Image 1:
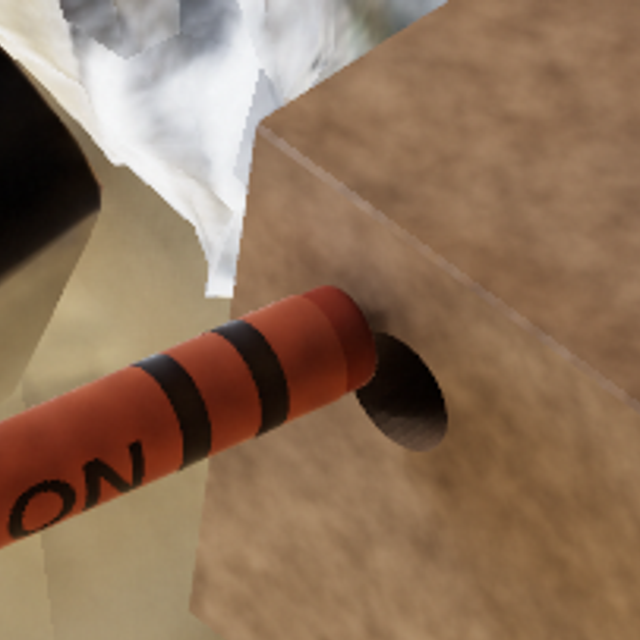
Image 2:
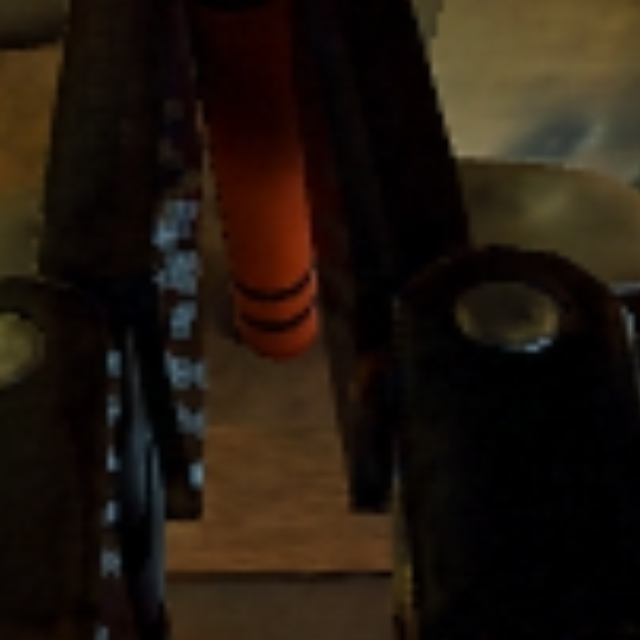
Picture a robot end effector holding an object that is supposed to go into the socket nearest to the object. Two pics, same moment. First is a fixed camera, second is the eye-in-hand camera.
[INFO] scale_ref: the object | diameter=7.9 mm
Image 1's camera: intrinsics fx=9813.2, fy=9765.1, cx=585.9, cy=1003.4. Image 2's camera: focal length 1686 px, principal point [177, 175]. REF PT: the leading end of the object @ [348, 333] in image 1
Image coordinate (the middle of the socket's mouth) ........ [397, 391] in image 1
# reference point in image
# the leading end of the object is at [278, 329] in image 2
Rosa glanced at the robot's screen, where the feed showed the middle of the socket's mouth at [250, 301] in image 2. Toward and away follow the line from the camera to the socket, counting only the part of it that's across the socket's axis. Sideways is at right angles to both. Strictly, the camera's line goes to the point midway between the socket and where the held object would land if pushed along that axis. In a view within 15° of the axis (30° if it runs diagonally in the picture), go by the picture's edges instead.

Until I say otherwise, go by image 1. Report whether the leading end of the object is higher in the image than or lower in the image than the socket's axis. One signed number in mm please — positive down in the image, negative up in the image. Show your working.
Leading end at [348, 333], socket at [397, 391]
Gap along the axis ≈ 1.8 mm
Pushed straight in, it lands at [366, 321]
Its miss has a component of 75.7 px up in the image
Scale that way ≈ 14.53 px/mm
Offset = 75.7 / 14.53 = 5.2 mm
Answer: -5.2
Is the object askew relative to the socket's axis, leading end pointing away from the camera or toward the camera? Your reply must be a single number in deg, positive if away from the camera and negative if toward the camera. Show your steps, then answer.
If it were straight, the object would be seen about 55° from end-on
It's seen about 62° from end-on
Its tail end leans 62 - 55 = 7° away from the camera, so its leading end points toward the camera
Answer: -7
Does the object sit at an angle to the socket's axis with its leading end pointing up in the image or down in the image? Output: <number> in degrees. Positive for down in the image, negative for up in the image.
9
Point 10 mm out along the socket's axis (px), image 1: [297, 458]
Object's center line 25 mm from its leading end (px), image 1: [49, 463]
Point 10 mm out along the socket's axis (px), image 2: [225, 258]
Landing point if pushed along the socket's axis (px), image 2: [282, 336]
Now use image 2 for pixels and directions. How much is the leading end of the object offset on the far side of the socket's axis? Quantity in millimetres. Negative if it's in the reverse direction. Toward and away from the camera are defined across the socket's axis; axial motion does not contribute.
-5.3
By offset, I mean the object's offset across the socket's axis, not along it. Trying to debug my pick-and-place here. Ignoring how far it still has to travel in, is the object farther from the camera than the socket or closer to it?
Closer
